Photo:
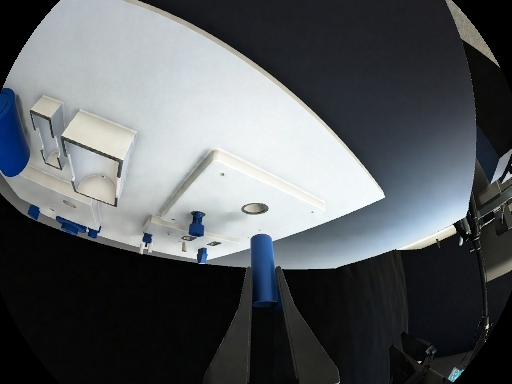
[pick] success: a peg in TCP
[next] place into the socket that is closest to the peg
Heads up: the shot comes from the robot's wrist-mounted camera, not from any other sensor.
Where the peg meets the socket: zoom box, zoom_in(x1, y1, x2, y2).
zoom_in(200, 190, 340, 330)
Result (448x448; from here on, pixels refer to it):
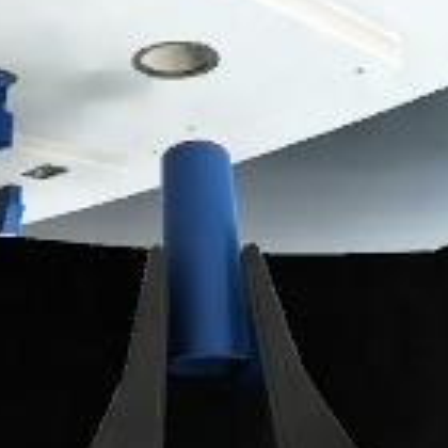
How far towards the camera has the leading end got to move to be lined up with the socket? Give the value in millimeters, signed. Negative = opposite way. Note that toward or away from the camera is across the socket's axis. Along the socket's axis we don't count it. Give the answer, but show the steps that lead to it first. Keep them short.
Leading end at (195, 158), socket at (175, 61)
Gap along the axis ≈ 25.1 mm
Pushed straight in, it lands at (191, 60)
Its miss has a component of 0.1 px closer to the camera
Scale that way ≈ 1.72 px/mm
Offset = 0.1 / 1.72 = 0.1 mm
=> -0.1
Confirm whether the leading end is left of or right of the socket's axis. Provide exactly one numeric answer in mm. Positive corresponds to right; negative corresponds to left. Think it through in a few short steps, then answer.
Leading end at (195, 158), socket at (175, 61)
Gap along the axis ≈ 25.1 mm
Pushed straight in, it lands at (191, 60)
Its miss has a component of 15.3 px right
Scale that way ≈ 4.05 px/mm
Offset = 15.3 / 4.05 = 3.8 mm
=> 3.8
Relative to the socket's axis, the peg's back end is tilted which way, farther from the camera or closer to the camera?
Closer
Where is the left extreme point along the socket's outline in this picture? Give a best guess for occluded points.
(141, 62)
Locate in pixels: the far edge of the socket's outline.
(176, 75)
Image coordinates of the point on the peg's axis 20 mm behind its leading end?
(200, 235)
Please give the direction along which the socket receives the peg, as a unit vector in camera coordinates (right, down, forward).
[-0.03, -0.86, 0.50]
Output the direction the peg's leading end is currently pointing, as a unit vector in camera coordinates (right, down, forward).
[-0.03, -0.66, 0.75]
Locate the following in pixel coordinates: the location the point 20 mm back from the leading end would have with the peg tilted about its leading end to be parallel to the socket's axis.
(198, 243)
